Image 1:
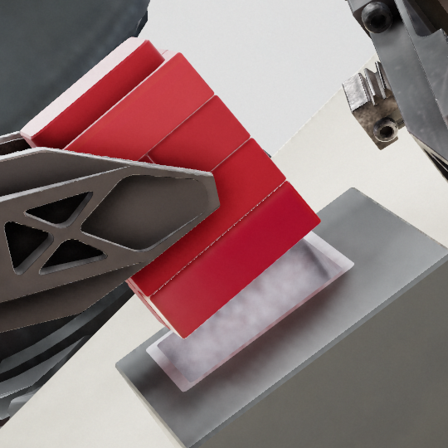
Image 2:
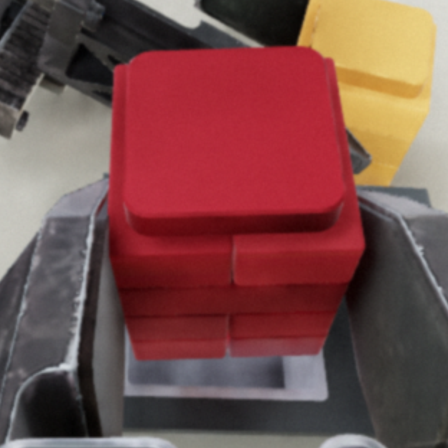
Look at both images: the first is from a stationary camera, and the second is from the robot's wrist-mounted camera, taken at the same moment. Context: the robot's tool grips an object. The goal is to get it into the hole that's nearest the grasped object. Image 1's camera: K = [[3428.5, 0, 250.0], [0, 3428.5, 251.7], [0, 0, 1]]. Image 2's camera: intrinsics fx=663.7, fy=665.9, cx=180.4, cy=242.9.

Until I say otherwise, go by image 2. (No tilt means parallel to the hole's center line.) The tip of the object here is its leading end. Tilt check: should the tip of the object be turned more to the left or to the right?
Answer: left

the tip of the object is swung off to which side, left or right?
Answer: right

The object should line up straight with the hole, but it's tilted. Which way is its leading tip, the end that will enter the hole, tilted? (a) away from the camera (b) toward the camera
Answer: a

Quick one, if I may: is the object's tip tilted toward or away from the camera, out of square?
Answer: Away

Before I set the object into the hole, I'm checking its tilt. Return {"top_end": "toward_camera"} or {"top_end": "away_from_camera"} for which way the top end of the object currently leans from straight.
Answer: {"top_end": "toward_camera"}

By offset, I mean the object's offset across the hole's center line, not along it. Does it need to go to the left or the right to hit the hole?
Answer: right

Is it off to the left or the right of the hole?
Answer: left

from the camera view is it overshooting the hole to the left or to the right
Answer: to the left

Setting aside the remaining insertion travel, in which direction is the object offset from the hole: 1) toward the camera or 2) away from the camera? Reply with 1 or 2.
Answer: 2

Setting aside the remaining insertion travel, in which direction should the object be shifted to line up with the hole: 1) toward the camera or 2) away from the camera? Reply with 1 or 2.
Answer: 1
